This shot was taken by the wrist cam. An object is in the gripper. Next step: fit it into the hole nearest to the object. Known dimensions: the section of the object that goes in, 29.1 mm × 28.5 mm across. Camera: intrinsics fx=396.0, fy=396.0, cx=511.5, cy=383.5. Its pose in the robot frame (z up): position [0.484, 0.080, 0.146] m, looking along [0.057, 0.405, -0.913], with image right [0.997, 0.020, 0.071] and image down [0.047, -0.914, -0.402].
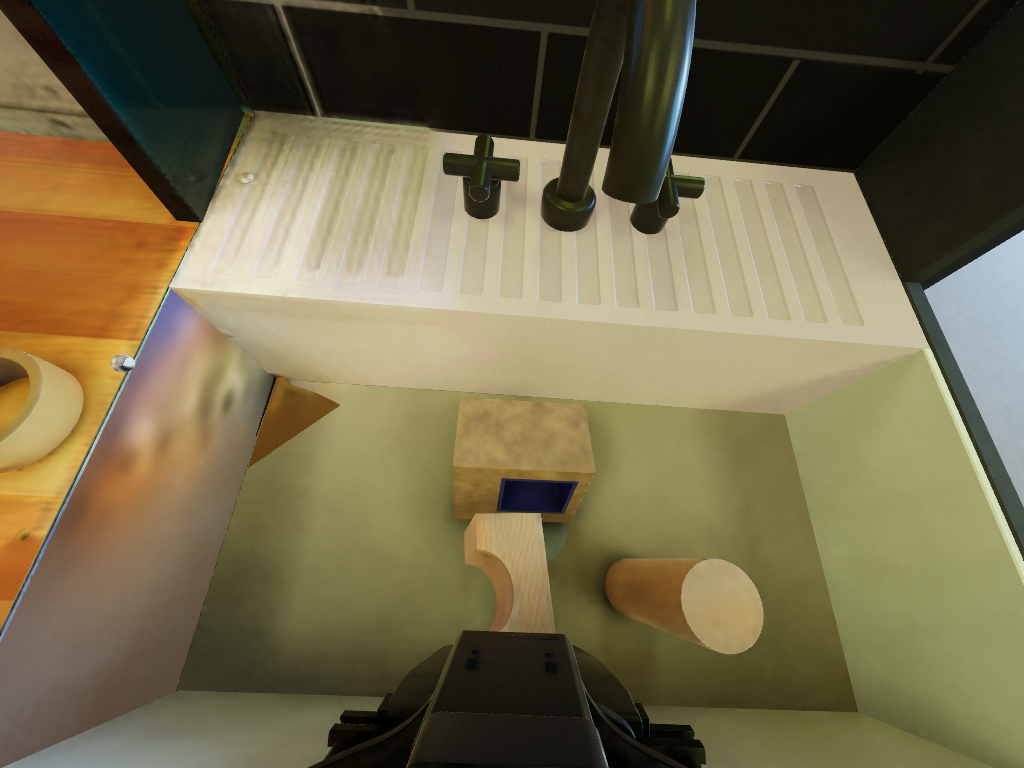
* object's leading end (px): (500, 522)
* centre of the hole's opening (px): (535, 497)
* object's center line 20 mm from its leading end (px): (504, 570)
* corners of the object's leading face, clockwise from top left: (475, 513), (540, 512), (522, 530), (464, 532)
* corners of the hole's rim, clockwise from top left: (505, 480), (573, 483), (561, 512), (500, 509)
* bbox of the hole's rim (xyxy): [500, 480, 573, 512]
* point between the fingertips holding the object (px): (515, 671)
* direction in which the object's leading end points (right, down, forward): [-0.09, -0.82, 0.56]
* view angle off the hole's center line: 64°

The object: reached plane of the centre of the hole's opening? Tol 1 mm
no
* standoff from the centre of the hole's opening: 14.5 mm
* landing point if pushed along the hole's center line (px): (501, 493)
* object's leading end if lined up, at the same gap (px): (536, 526)
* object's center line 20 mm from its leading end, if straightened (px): (500, 569)

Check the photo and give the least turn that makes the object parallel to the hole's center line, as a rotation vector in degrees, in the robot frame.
[-7, -2, -5]

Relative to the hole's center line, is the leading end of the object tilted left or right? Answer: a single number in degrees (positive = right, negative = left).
-5

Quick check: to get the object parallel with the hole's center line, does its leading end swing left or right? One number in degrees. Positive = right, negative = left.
5

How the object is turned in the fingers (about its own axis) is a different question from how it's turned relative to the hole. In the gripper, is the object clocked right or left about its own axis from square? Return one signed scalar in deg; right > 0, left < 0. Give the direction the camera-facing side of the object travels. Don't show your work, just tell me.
16

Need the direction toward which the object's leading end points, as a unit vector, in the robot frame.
[-0.09, 0.98, -0.19]

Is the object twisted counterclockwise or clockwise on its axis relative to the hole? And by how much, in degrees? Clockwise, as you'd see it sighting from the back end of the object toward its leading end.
9° clockwise

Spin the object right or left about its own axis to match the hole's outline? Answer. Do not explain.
left

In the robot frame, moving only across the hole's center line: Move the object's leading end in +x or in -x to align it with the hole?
+x

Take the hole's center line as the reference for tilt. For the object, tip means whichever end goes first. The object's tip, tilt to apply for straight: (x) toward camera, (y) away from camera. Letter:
y

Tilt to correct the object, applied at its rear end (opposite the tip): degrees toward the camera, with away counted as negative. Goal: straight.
8°

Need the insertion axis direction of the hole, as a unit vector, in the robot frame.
[0.00, 0.95, -0.31]

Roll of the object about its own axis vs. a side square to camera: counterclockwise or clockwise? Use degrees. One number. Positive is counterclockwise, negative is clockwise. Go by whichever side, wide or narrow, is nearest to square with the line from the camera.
-15

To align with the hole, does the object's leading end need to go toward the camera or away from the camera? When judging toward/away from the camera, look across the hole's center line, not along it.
away
